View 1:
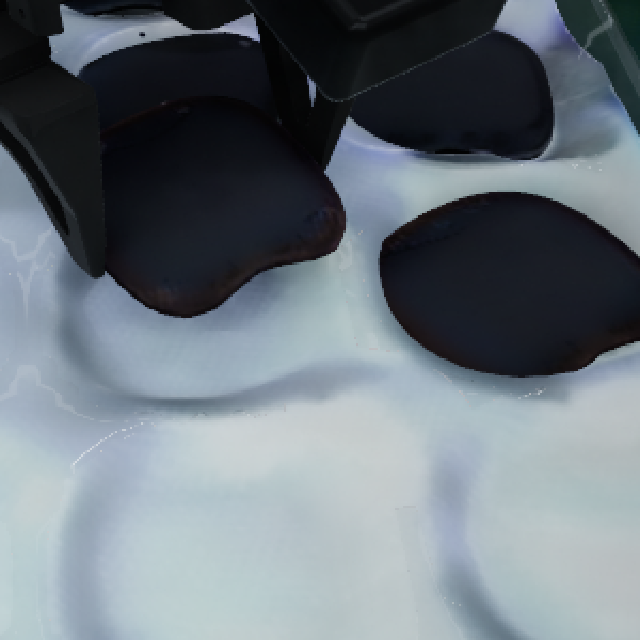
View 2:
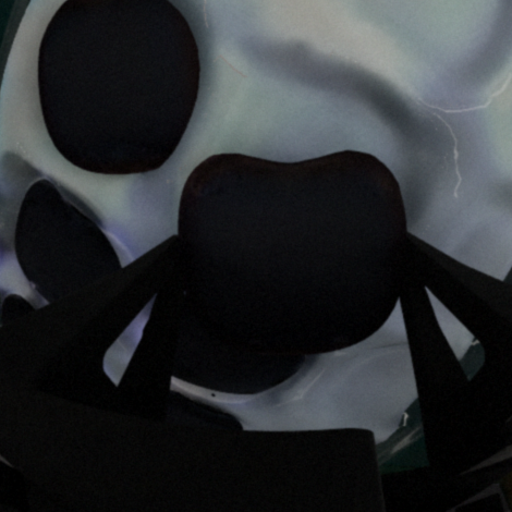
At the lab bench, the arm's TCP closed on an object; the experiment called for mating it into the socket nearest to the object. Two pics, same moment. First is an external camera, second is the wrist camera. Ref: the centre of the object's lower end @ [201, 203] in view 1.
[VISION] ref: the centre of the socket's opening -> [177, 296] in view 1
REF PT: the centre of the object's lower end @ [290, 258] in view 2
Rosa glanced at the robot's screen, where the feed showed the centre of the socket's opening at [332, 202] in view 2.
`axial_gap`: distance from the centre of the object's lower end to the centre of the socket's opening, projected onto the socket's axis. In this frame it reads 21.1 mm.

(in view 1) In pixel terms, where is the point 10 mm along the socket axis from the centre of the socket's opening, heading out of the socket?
[176, 272]
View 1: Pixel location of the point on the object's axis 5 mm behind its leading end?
[202, 192]
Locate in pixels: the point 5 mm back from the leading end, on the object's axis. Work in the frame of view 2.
[290, 264]
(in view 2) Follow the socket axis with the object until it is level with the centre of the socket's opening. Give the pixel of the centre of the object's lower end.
[290, 229]
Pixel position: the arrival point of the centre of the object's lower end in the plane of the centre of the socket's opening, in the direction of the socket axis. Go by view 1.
[201, 254]
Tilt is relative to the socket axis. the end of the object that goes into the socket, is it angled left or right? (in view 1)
left
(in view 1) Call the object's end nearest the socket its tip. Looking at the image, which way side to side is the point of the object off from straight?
Left
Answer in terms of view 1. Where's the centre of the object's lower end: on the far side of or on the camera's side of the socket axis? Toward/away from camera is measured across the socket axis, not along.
far side
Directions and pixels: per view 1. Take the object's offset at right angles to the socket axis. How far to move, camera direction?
18.1 mm toward the camera.
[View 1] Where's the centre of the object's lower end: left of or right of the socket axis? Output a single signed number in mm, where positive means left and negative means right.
-7.5
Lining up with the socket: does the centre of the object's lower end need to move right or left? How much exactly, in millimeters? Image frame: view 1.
left, 7.5 mm
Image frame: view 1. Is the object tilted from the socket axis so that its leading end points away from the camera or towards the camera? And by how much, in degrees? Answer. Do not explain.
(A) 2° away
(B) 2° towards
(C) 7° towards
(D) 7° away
D
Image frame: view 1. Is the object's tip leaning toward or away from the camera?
It's leaning away from the camera.
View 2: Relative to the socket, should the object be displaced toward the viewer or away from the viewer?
Toward the viewer
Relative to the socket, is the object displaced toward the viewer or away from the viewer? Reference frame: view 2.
Away from the viewer
